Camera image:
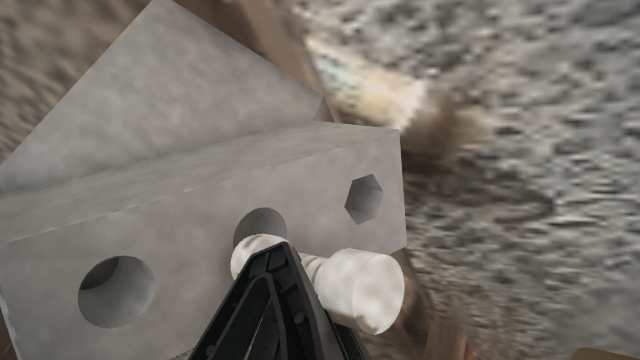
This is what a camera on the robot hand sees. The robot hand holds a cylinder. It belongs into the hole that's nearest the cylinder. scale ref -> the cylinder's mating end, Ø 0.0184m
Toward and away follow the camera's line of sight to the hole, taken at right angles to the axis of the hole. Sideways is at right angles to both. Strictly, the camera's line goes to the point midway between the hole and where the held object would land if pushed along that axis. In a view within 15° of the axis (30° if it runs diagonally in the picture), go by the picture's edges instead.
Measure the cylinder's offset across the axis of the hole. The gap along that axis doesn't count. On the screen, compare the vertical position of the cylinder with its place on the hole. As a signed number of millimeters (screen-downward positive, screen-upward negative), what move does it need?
-8 mm
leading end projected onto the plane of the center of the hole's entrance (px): (248, 259)
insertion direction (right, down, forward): [-0.61, -0.15, 0.77]
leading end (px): (252, 262)

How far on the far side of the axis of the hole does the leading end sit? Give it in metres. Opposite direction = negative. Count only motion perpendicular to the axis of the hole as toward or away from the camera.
-0.001
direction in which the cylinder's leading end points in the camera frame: [-0.68, -0.03, 0.73]
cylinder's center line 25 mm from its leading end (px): (305, 275)

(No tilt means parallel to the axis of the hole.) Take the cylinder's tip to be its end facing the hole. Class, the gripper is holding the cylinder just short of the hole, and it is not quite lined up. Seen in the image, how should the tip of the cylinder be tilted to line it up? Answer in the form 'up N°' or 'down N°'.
up 8°
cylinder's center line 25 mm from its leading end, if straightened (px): (299, 287)
